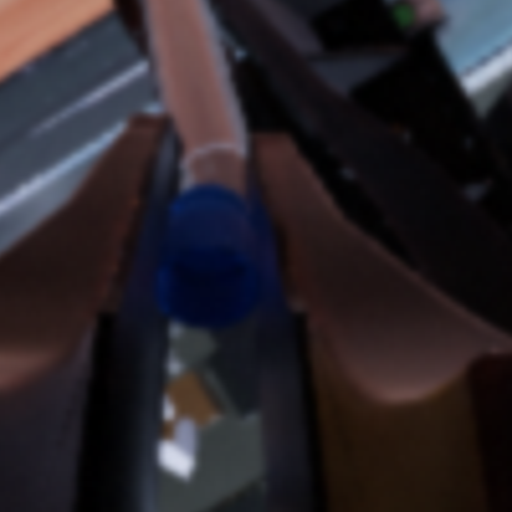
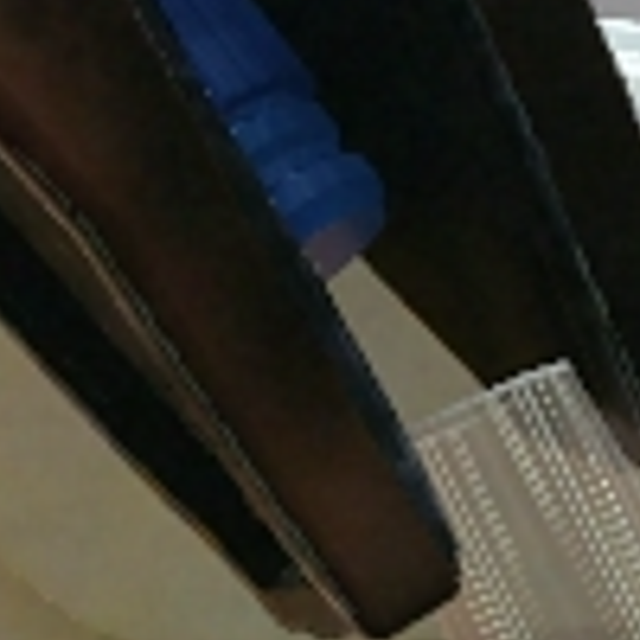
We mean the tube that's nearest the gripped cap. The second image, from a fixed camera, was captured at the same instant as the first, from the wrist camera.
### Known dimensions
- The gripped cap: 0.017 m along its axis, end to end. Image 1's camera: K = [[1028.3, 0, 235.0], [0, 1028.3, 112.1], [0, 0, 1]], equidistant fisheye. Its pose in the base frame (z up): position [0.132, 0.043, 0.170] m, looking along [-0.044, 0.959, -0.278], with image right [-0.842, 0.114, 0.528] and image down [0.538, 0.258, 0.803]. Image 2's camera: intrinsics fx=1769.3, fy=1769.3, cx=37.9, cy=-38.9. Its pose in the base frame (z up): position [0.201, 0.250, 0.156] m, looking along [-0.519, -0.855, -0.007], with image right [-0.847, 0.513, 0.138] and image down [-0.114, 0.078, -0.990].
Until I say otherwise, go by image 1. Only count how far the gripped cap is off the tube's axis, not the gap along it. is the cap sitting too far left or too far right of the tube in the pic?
too far left
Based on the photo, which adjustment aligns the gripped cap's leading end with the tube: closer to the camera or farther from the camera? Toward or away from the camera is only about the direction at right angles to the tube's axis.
farther
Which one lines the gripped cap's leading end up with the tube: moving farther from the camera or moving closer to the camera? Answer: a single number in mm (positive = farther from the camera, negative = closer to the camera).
3.7
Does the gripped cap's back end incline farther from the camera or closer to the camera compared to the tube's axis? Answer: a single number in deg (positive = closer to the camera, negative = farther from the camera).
10.5
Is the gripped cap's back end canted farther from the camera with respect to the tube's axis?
no
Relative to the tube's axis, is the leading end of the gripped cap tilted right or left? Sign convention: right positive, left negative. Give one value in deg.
7.7
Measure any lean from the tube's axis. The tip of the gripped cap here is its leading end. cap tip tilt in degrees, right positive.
7.7
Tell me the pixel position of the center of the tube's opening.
(217, 179)
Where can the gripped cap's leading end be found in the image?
(210, 213)
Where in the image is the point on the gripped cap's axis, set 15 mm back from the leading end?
(208, 280)
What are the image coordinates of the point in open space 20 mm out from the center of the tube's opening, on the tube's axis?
(241, 278)
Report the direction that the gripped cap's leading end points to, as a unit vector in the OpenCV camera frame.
[0.00, -0.46, 0.89]
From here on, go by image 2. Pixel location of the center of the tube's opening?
(468, 410)
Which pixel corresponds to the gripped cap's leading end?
(318, 261)
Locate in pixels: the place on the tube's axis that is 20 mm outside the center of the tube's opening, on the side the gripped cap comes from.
(300, 74)
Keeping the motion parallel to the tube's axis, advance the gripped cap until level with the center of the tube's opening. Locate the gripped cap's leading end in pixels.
(406, 443)
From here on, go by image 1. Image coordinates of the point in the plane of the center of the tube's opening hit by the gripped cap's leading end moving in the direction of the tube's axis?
(198, 163)
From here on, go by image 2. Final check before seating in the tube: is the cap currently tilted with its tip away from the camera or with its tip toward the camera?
It is tilted with its tip 4.9° toward the camera.
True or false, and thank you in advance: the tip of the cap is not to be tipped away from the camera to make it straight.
False
